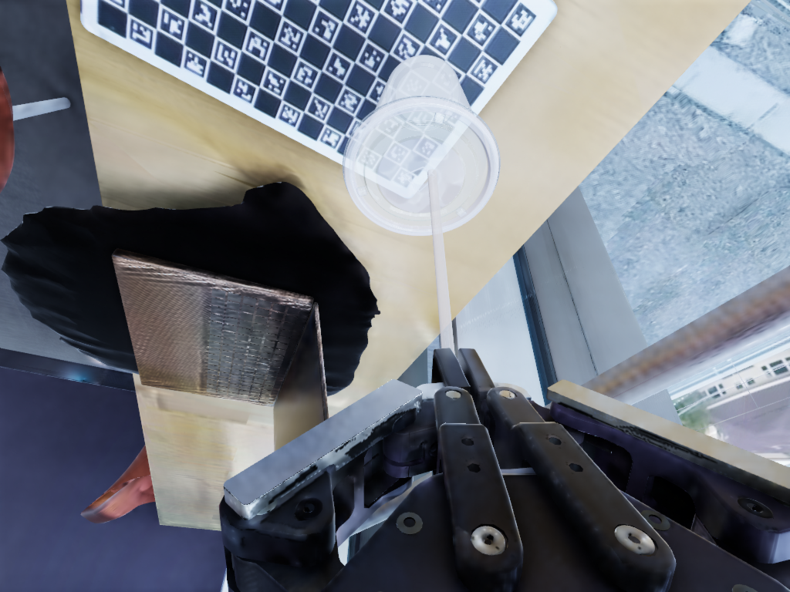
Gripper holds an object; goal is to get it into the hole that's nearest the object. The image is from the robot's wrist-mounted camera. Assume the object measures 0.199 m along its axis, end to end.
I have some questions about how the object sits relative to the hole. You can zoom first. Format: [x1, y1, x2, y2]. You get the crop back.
[370, 110, 470, 210]
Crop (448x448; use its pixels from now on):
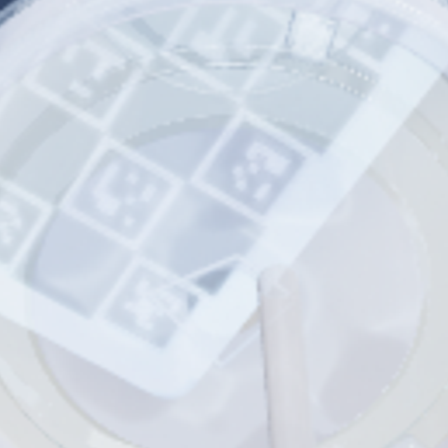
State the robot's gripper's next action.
Swing the object's rear end 6° nearer to the camera, pivoting on its leading end. Shift the object 9 mm to the left and 7 mm further from the camera. Then guide it straight in.
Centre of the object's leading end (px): (277, 281)
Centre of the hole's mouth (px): (217, 311)
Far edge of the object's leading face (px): (277, 298)
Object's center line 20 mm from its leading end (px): (286, 378)
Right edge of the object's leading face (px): (299, 279)
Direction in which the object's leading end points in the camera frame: [-0.01, -0.83, 0.56]
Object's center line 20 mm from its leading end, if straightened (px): (282, 367)
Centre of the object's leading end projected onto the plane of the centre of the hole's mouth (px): (276, 266)
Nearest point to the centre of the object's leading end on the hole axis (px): (218, 326)
